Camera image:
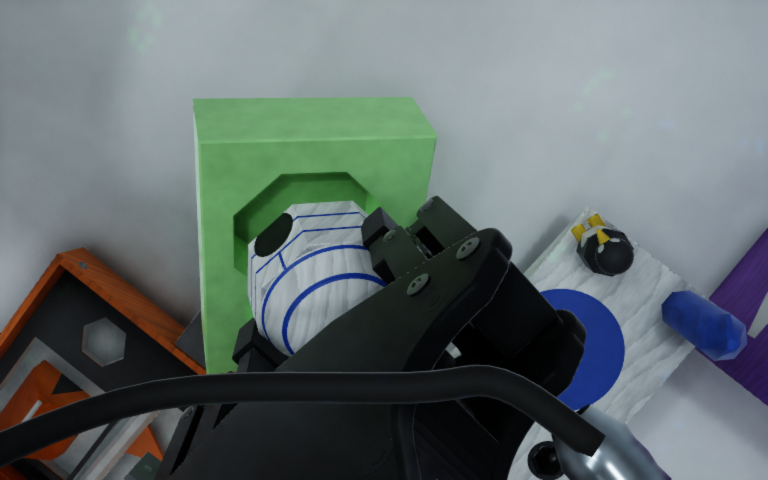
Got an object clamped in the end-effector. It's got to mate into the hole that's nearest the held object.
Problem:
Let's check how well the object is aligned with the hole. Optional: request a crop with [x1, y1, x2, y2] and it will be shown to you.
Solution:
[160, 140, 410, 390]
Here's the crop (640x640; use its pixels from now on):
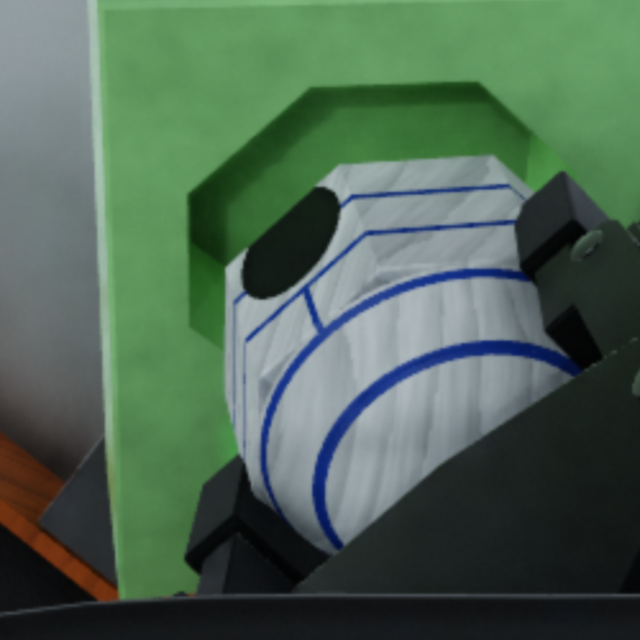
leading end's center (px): (406, 314)
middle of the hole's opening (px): (384, 250)
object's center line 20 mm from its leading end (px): (452, 431)
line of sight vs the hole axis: 38°
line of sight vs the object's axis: 38°

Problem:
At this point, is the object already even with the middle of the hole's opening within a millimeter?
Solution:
no
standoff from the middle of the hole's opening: 9.1 mm
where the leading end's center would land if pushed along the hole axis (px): (390, 263)

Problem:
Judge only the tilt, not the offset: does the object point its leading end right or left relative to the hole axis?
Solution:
left

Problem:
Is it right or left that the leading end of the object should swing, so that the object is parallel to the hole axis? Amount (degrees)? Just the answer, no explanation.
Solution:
right, 3°

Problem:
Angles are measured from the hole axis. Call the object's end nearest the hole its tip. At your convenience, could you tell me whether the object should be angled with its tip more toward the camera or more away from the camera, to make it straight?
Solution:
Toward

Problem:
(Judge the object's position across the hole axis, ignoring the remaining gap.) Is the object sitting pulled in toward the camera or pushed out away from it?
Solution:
Pushed out away from the camera, 2.0 mm.

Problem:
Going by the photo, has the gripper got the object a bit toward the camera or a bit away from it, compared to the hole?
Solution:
A bit away from the camera, 2.0 mm.
